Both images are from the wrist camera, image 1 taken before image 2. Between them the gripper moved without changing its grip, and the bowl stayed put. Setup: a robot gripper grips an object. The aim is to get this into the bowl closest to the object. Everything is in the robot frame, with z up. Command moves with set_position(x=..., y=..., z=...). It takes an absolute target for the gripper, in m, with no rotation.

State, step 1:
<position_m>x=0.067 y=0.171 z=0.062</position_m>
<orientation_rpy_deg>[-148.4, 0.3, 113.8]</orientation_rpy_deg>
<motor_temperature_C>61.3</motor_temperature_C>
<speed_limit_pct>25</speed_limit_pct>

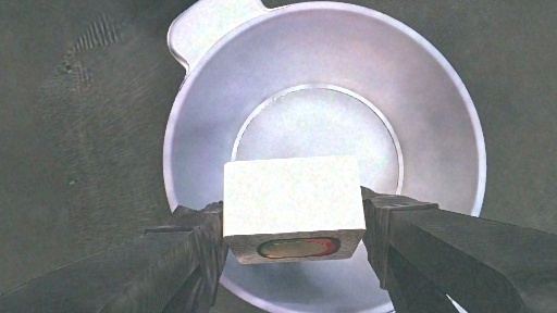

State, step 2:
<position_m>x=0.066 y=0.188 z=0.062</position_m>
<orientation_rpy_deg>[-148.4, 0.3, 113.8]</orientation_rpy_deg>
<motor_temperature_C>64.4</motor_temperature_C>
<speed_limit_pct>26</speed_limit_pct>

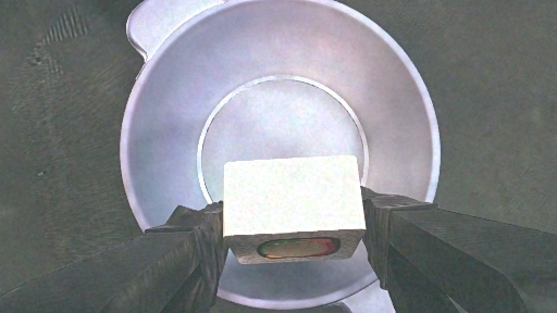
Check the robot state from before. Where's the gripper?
x=0.066 y=0.188 z=0.062
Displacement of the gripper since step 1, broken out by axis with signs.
x=-0.001 y=0.017 z=0.000
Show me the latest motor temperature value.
64.4 C
